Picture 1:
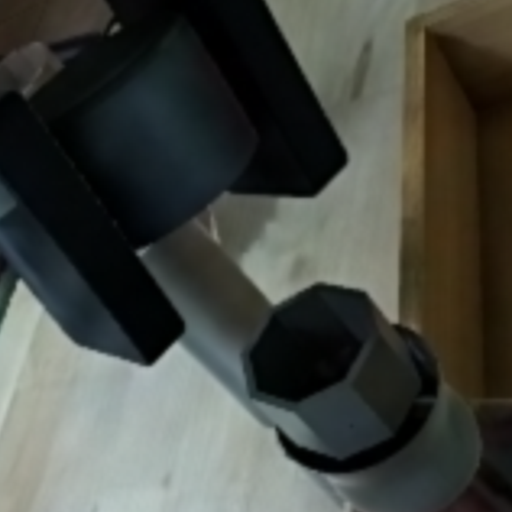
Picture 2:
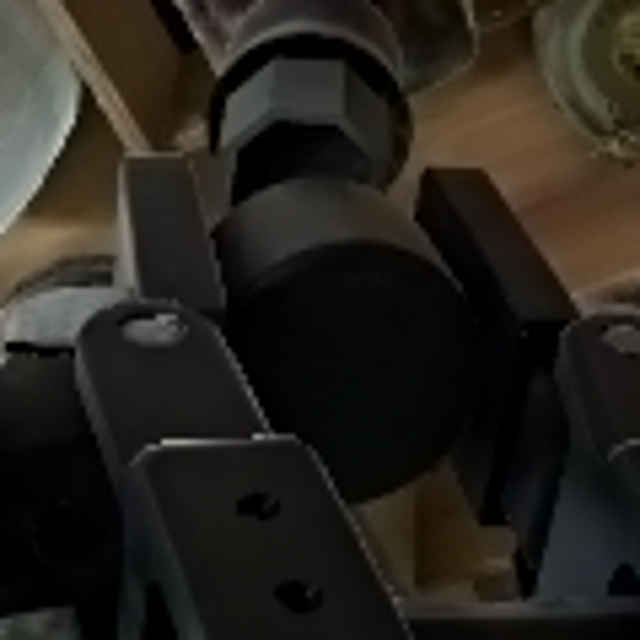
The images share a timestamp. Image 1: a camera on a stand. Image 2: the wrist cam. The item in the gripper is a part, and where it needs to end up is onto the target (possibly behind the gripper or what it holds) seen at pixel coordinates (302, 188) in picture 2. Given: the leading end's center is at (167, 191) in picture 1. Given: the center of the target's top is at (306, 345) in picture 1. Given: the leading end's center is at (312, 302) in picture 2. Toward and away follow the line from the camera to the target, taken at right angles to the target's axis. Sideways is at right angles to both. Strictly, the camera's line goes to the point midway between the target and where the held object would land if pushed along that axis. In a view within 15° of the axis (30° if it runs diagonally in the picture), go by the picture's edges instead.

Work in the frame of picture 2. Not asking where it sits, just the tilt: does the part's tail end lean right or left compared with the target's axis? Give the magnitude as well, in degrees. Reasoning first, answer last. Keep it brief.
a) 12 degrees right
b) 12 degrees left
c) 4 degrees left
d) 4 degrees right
Leading end at (312, 302)
10 mm back along its center line: (330, 345)
If it were straight, that would be at (307, 361)
The difference has a component of 21.4 px right
At about 10.33 px/mm, that's 21.4 / 10.33 = 2.1 mm
Its tail end leans asin(2.1 / 10) = 12° that way, so its leading end points left
Answer: a

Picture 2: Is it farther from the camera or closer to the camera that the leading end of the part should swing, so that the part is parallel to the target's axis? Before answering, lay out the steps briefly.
Leading end at (312, 302)
10 mm back along its center line: (330, 345)
If it were straight, that would be at (307, 361)
The difference has a component of 15.3 px closer to the camera
At about 8.46 px/mm, that's 15.3 / 8.46 = 1.8 mm
Its tail end leans asin(1.8 / 10) = 10° that way, so its leading end points farther from the camera
Answer: closer

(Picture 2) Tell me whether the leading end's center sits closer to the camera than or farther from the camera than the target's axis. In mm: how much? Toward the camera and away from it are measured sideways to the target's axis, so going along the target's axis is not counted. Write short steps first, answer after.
Picture 2: leading end at (312, 302), target at (302, 188)
Picture 1: leading end at (167, 191), target at (306, 345)
Let g be the gap along the axis, d the offset away from picture 2's camera, and s the offset to the right in picture 2
s ≈ 2.3 mm
In picture 2 it looks 11.3 mm out along the axis: 0.51 g + 0.86 d - 0.01 s = 11.3
In picture 1 it looks 26.5 mm out along the axis: 0.71 g - 0.64 d + 0.3 s = 26.5
Solving: g = 31.4 mm, d = -5.5 mm
Answer: closer, 5.5 mm
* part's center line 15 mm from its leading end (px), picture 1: (101, 96)
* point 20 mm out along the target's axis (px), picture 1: (234, 264)
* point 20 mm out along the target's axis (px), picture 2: (293, 281)
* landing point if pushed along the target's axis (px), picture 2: (324, 149)
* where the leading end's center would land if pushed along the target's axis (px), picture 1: (286, 324)
